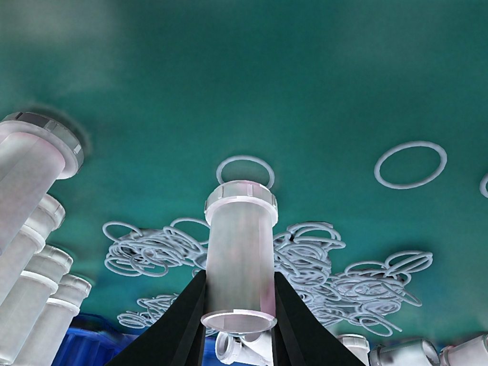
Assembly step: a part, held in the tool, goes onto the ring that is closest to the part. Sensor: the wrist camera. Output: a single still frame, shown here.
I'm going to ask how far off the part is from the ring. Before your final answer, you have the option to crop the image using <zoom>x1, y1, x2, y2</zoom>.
<zoom>110, 76, 400, 366</zoom>
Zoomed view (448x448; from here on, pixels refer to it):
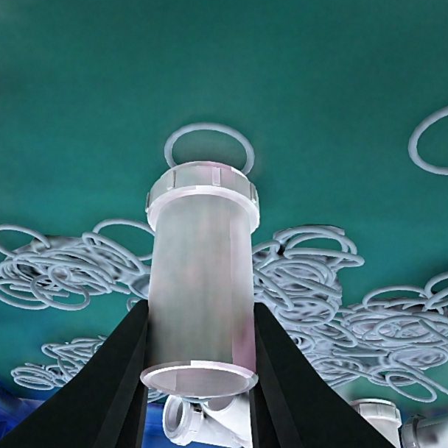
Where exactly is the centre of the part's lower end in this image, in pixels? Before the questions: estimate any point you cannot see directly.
[204, 190]
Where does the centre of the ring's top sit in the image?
[208, 158]
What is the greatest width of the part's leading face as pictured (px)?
95
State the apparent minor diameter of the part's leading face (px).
58
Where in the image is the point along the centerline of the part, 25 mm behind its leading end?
[201, 271]
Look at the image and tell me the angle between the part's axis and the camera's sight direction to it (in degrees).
52.7
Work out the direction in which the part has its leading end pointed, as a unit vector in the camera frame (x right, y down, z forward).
[0.02, -0.76, 0.65]
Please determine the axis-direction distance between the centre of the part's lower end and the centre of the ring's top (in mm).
2.8
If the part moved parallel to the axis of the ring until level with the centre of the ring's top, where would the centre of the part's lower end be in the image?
[205, 182]
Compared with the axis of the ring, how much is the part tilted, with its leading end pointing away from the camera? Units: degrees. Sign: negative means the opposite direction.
-1.3
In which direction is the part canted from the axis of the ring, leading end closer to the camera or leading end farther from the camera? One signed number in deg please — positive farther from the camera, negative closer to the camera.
-1.3
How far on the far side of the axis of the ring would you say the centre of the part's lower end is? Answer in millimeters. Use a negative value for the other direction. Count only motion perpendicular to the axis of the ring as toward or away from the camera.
10.3
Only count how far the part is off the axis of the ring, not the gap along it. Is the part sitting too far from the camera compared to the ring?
Yes
